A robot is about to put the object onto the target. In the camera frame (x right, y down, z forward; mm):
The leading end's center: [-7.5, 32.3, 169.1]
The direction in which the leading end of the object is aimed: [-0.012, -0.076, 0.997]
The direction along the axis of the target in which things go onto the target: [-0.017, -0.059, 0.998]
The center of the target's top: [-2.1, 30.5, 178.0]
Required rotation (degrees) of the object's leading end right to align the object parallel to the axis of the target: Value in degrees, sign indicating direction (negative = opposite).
0
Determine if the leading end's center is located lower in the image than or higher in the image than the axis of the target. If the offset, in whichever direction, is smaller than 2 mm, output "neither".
neither
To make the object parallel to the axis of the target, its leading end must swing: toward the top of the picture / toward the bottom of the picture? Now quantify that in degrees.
1° down
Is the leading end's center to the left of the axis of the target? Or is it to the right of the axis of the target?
left
